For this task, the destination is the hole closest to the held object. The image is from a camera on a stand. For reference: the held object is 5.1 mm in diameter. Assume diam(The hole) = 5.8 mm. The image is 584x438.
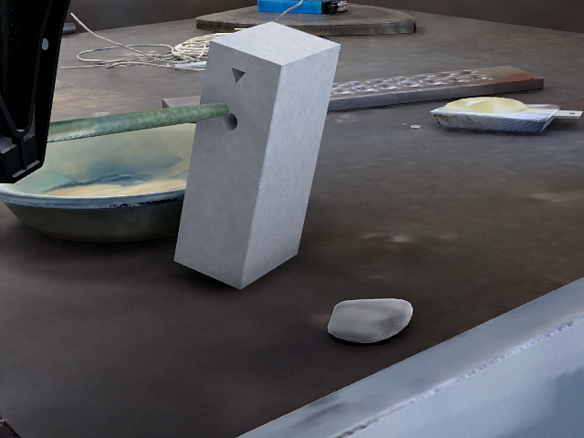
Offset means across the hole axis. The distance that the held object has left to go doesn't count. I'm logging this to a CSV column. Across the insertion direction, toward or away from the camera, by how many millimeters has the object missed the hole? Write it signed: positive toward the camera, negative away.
2.4

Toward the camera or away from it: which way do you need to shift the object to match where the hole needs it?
Away

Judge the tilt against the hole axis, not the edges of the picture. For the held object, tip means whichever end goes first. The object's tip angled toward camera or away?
away

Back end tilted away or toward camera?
toward

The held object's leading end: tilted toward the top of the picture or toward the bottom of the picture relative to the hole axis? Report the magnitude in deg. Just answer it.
down, 7°

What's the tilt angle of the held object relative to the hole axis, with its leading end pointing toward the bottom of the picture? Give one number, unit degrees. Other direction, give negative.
7

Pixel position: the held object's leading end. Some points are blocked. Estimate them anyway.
x=225, y=109

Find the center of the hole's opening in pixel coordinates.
x=229, y=121

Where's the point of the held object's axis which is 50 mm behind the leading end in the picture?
x=126, y=122

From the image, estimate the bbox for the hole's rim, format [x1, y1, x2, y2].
[221, 112, 237, 130]

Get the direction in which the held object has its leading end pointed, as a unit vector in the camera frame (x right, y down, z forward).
[0.49, -0.15, 0.86]

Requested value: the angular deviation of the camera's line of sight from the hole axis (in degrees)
34°

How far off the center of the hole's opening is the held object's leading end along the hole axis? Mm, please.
3.1 mm

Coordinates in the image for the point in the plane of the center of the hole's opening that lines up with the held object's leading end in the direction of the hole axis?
x=230, y=107

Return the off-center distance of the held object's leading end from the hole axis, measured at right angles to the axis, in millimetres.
4.7 mm
